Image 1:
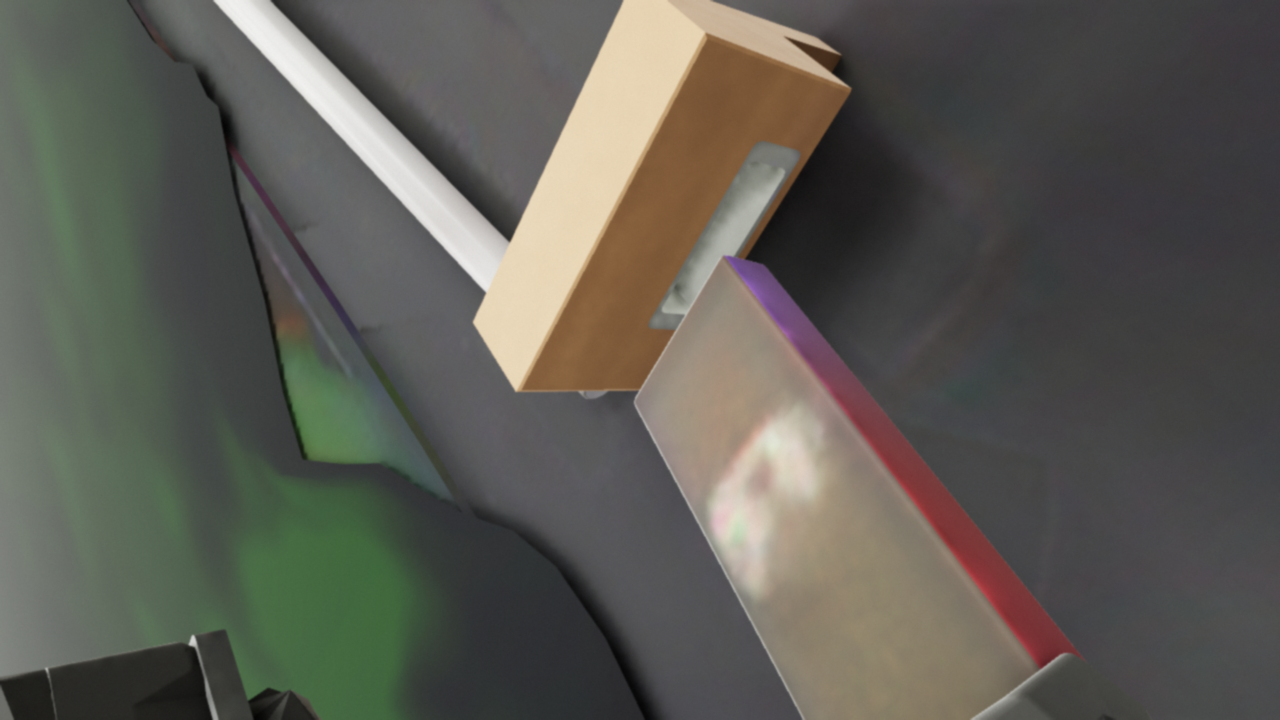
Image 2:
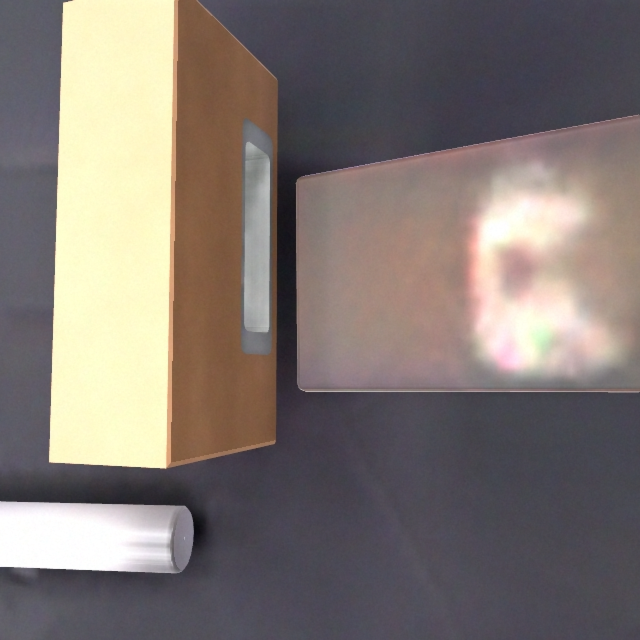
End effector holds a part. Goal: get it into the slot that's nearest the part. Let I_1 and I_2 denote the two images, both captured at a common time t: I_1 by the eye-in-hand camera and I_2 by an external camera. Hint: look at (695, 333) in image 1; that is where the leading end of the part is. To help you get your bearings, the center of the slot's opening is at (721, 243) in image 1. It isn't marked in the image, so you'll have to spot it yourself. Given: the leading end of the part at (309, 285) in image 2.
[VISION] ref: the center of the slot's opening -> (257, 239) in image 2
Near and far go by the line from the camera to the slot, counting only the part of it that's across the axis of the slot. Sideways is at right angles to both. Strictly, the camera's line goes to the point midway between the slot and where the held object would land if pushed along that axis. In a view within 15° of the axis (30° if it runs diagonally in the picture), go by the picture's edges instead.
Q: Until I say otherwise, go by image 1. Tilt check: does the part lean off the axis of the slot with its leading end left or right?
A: Right
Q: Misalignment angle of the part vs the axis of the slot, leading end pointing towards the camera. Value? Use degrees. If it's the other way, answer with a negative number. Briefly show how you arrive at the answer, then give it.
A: If it were straight, the part would be seen about 57° from end-on
It's seen about 48° from end-on
Its tail end leans 57 - 48 = 9° towards the camera, so its leading end points away from the camera
Answer: -9
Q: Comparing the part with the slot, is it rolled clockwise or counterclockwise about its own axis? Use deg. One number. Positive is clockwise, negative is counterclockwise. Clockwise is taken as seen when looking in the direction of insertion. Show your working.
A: Across its leading end, its midline runs from (652, 402) to (743, 256)
Matched to the slot, that would run from (652, 402) to (743, 256)
So it's rolled about 0°
Answer: 0
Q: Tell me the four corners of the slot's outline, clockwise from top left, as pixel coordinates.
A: (750, 160), (787, 169), (697, 315), (659, 312)
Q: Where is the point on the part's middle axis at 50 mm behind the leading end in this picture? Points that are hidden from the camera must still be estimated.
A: (782, 468)
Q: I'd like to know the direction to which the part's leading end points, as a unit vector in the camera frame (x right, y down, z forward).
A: [-0.36, -0.64, 0.68]
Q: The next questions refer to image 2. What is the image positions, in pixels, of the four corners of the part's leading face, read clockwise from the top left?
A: (292, 176), (324, 190), (325, 389), (292, 390)
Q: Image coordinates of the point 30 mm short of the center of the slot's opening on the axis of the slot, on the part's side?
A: (359, 231)
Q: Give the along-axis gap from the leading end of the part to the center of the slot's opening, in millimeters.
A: 22.1 mm
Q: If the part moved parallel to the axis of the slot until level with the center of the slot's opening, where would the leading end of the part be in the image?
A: (229, 289)
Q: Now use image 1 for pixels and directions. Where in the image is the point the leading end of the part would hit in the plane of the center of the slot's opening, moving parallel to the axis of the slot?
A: (653, 283)
